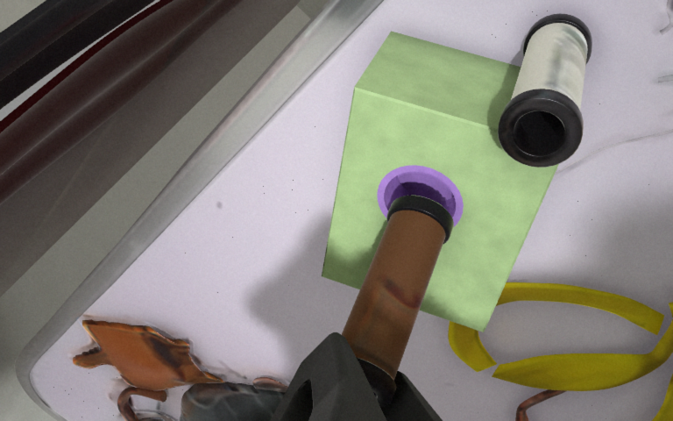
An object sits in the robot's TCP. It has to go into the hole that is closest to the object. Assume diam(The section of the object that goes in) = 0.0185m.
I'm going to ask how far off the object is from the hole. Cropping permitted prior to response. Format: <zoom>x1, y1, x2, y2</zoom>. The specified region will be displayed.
<zoom>290, 131, 580, 421</zoom>
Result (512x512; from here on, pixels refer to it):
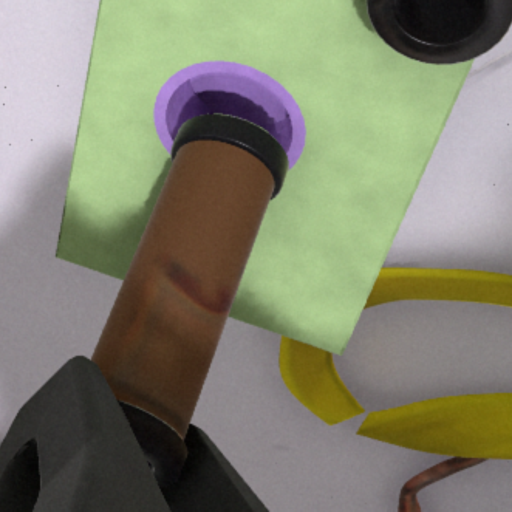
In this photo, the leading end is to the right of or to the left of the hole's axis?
right
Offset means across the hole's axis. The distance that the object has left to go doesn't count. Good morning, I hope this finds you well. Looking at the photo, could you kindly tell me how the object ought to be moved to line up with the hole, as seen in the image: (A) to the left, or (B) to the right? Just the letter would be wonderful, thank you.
A
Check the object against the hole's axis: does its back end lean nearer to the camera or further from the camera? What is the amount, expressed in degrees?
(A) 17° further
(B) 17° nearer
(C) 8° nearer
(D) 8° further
A
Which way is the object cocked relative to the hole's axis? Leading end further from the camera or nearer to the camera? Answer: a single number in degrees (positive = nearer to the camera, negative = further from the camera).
17
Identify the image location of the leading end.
(233, 148)
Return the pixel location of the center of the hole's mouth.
(228, 126)
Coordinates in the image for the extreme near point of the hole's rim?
(246, 76)
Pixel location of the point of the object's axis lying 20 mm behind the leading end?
(194, 251)
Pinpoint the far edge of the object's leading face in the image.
(222, 177)
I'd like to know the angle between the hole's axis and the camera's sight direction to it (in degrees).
38°
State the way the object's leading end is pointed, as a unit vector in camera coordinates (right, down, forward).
[0.37, -0.77, 0.52]
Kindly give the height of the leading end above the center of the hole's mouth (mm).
5.3 mm
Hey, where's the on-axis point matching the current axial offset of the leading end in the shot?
(220, 145)
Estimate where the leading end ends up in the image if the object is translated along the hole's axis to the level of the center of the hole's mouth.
(240, 129)
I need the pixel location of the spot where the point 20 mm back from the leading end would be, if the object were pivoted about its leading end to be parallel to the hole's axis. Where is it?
(203, 229)
